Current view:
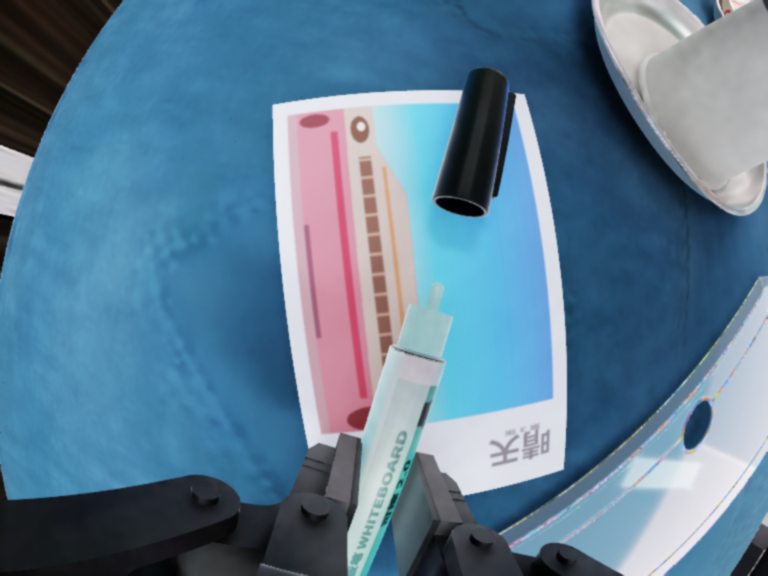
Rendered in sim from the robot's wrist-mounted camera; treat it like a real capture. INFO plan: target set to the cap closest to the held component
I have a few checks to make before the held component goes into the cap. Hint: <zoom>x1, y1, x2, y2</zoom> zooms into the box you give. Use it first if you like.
<zoom>240, 130, 610, 500</zoom>
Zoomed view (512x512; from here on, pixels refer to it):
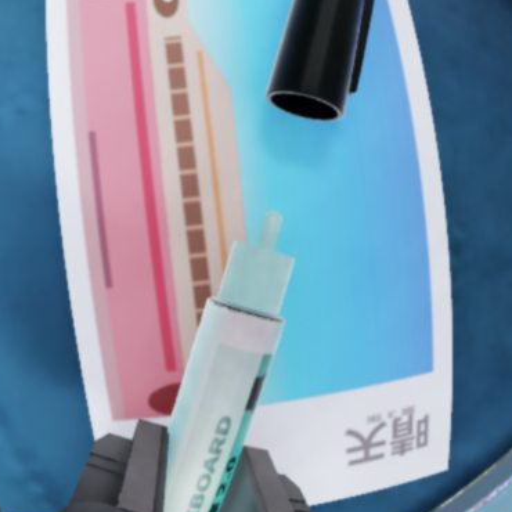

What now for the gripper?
Swing the held component's tail end 2° further from the camera, pivoting on its leading end. Shift the held component 2 mm nearer to the camera. Then guide it straight in.
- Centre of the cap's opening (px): (304, 107)
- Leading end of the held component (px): (275, 211)
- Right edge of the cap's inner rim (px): (337, 116)
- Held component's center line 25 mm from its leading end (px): (239, 332)
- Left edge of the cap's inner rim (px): (270, 98)
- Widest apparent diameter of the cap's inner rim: 69 px
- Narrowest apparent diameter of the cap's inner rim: 21 px
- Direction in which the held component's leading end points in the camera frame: [0.29, -0.96, 0.06]
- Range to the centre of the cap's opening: 9.6 cm
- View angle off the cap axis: 72°
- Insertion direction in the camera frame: [0.27, -0.96, 0.02]
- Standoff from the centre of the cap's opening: 22 mm
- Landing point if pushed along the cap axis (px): (301, 109)
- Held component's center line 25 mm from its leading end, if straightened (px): (240, 332)
